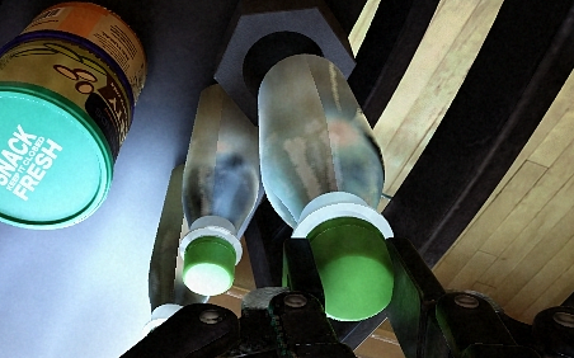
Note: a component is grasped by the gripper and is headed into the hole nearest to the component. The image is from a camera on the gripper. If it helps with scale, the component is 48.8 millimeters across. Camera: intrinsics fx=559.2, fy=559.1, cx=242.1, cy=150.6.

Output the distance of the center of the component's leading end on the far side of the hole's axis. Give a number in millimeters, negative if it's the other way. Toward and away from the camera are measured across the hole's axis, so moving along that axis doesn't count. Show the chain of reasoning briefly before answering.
Leading end at [303, 98], hole at [284, 70]
Gap along the axis ≈ 38.3 mm
Pushed straight in, it lands at [299, 68]
Its miss has a component of 1.1 px toward the camera
Scale that way ≈ 1.52 px/mm
Offset = 1.1 / 1.52 = 0.7 mm
Answer: -0.7
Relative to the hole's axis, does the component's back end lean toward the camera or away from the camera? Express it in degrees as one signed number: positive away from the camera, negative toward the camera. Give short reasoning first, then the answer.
If it were straight, the component would be seen about 28° from end-on
It's seen about 19° from end-on
Its back end leans 28 - 19 = 9° toward the camera, so its leading end points away from the camera
Answer: -9
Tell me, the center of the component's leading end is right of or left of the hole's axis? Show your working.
Leading end at [303, 98], hole at [284, 70]
Gap along the axis ≈ 38.3 mm
Pushed straight in, it lands at [299, 68]
Its miss has a component of 15.3 px right
Scale that way ≈ 1.68 px/mm
Offset = 15.3 / 1.68 = 9.1 mm
Answer: Right
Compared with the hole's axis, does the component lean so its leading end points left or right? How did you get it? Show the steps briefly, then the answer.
Leading end at [303, 98]
50 mm back along its center line: [312, 133]
If it were straight, that would be at [310, 149]
The difference has a component of 3.9 px right
At about 2.18 px/mm, that's 3.9 / 2.18 = 1.8 mm
Its back end leans asin(1.8 / 50) = 2° that way, so its leading end points left
Answer: Left
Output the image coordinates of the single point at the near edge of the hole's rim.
[280, 31]
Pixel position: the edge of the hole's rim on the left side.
[242, 75]
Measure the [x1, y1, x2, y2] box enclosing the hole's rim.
[242, 31, 326, 107]
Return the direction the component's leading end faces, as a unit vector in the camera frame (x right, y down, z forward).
[0.02, -0.41, 0.91]
